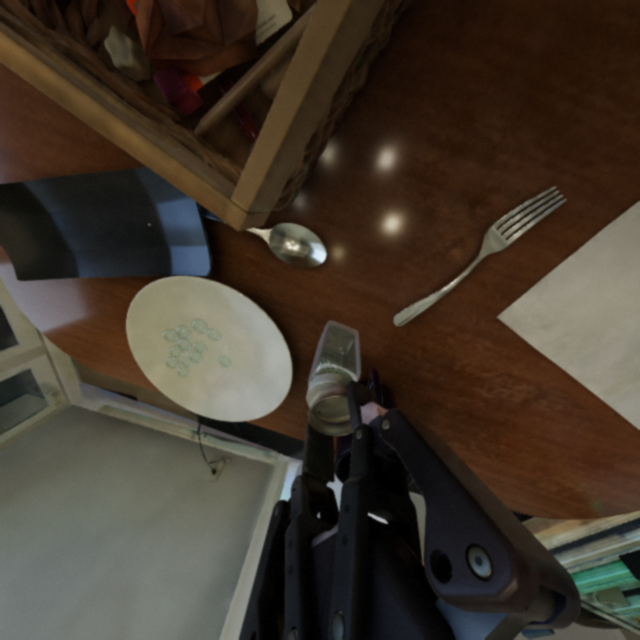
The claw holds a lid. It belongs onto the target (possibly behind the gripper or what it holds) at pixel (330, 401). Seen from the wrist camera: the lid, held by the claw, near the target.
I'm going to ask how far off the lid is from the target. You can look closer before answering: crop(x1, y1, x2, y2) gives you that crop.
crop(280, 350, 390, 460)
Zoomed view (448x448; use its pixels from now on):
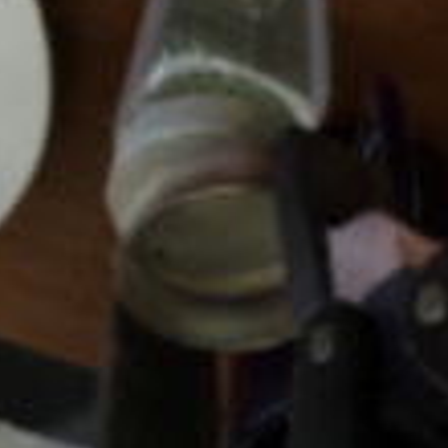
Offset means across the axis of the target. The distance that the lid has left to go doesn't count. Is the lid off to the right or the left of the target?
It's off to the right.
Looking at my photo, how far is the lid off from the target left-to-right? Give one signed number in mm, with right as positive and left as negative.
+5 mm
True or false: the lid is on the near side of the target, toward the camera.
True
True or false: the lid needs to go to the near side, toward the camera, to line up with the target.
False
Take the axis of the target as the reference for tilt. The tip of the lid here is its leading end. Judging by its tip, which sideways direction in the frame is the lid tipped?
Left
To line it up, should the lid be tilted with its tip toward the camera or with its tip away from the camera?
Tilt it 2° with its tip away from the camera.
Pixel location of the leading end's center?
(231,222)
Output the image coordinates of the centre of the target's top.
(206,210)
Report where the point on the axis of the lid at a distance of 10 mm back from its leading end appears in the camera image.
(237,268)
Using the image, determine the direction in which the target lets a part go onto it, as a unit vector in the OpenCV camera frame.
[0.13, -0.42, 0.90]
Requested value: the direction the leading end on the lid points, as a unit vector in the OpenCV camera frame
[-0.04, -0.47, 0.88]
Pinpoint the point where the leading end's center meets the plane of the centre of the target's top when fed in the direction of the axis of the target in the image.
(233,197)
